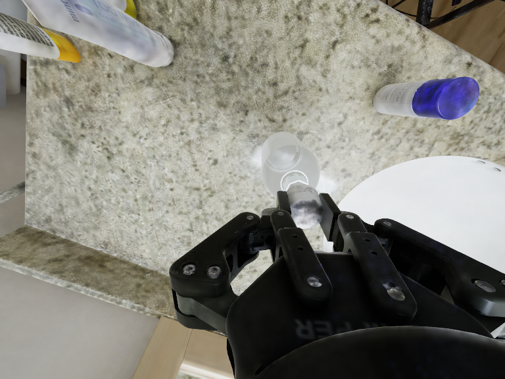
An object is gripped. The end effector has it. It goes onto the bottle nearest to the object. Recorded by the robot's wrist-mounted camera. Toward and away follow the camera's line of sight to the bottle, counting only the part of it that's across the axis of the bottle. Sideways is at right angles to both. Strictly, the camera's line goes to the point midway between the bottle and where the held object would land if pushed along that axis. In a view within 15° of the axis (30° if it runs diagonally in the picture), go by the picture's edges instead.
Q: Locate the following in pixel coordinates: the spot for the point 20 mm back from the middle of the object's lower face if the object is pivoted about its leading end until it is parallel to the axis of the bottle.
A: (305, 210)
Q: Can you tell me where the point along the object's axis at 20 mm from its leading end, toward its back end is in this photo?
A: (304, 214)
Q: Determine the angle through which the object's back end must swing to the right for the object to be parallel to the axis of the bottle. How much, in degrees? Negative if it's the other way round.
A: +5.1
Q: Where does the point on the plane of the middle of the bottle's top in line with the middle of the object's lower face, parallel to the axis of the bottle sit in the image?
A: (298, 192)
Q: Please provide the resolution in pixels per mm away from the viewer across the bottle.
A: 1.0
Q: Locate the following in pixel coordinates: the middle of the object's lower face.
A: (300, 199)
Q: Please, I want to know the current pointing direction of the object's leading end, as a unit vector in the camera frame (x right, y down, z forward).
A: [0.06, -0.53, 0.84]
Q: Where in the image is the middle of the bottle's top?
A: (297, 192)
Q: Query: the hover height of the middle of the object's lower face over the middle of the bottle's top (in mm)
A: 13.9 mm
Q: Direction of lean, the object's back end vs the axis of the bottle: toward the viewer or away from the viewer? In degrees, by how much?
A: Away, 8.7 degrees
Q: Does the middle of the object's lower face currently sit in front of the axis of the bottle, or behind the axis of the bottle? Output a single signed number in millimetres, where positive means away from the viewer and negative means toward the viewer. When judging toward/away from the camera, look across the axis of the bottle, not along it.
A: +0.3
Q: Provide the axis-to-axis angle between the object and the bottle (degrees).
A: 10.1 degrees
